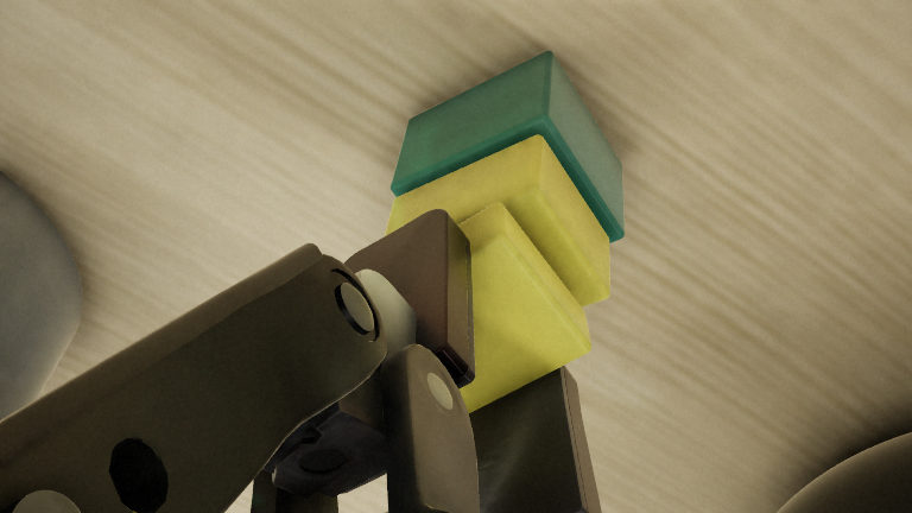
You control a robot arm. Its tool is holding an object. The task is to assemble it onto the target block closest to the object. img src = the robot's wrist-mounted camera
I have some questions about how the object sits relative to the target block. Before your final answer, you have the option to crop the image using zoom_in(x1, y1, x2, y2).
zoom_in(230, 53, 690, 513)
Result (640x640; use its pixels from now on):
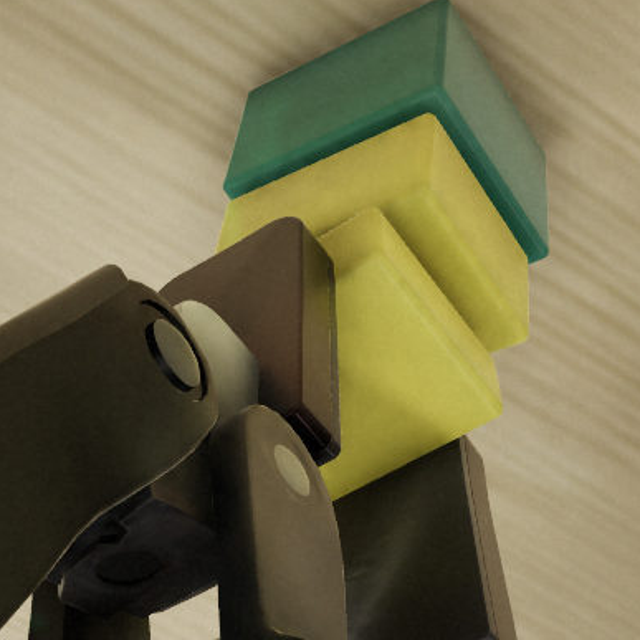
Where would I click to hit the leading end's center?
(326, 345)
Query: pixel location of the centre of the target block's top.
(368, 312)
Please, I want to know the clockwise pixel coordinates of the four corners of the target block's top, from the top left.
(202, 280), (426, 186), (533, 343), (319, 418)
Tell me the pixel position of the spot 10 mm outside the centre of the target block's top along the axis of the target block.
(361, 367)
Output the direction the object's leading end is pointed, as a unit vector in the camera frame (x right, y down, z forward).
[-0.01, -0.55, 0.83]
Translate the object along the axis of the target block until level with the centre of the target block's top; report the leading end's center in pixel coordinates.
(332, 308)
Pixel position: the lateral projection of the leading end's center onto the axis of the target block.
(363, 349)
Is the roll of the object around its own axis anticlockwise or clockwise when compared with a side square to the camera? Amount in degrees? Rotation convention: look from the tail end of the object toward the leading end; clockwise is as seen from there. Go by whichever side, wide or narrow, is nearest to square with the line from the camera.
anticlockwise, 32°
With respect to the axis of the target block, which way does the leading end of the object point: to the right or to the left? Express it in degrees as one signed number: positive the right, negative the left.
-6
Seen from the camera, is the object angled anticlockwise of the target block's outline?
Yes
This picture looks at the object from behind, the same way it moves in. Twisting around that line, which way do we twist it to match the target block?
Clockwise.
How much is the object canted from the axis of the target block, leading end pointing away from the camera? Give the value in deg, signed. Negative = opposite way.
8
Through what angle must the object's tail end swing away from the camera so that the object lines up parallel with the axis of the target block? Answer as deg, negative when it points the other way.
8
